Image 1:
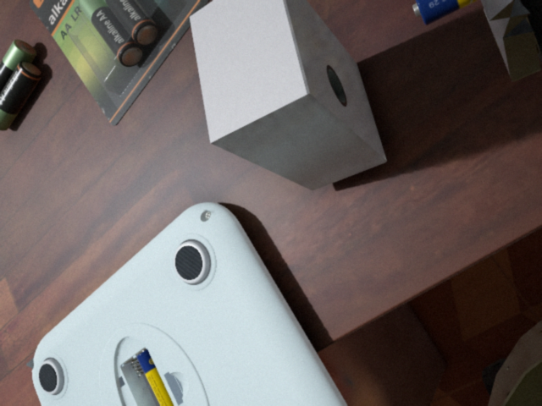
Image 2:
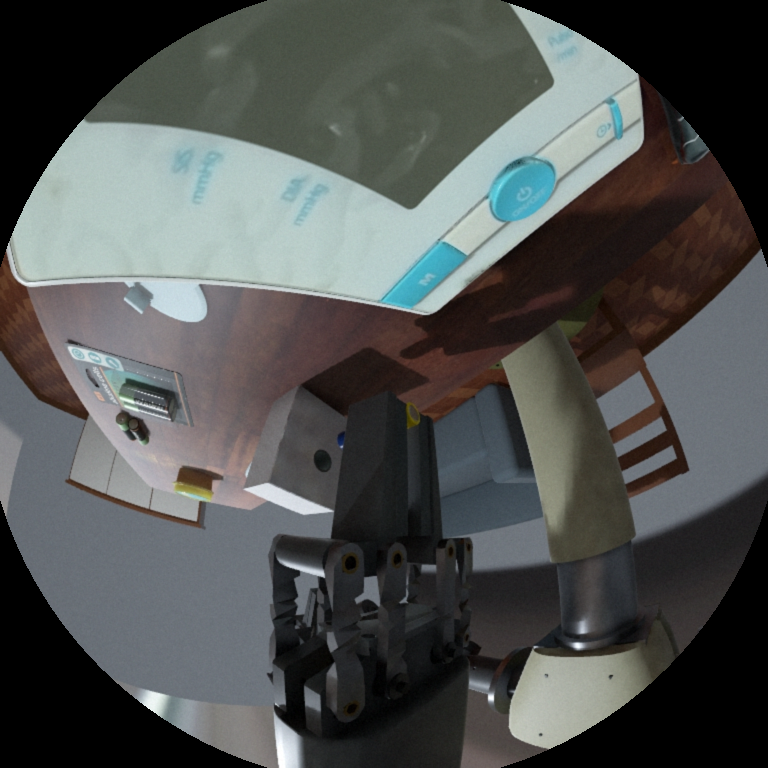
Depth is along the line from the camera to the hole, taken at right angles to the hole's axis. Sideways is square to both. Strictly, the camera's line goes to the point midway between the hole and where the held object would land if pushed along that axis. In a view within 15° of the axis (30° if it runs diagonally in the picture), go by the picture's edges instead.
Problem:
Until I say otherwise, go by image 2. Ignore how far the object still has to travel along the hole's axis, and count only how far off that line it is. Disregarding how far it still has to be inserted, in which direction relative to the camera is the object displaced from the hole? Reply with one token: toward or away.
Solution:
toward

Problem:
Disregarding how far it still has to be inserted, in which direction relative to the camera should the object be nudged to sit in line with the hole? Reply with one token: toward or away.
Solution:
away

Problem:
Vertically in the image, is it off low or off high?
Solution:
High
